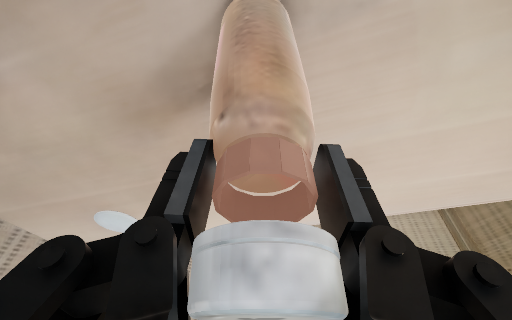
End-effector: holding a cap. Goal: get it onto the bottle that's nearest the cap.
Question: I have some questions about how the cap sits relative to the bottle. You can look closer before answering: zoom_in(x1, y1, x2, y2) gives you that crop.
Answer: zoom_in(160, 80, 390, 310)
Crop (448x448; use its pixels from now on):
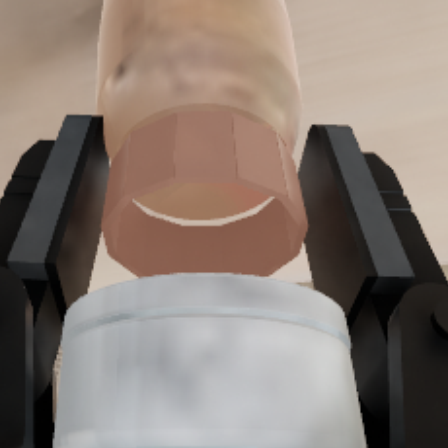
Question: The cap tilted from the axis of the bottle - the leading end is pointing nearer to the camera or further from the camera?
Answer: Nearer
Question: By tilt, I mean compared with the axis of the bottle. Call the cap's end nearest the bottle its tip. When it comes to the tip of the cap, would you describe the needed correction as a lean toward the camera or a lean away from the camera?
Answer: Away
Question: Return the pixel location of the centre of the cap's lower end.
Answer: (203, 327)
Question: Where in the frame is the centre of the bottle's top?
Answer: (203, 242)
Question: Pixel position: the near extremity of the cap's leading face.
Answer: (203, 271)
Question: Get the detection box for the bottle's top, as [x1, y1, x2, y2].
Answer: [100, 176, 306, 290]
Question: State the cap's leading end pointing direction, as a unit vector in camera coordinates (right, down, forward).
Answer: [0.01, -0.79, 0.61]
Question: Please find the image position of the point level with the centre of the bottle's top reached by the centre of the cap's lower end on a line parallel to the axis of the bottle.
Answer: (203, 243)
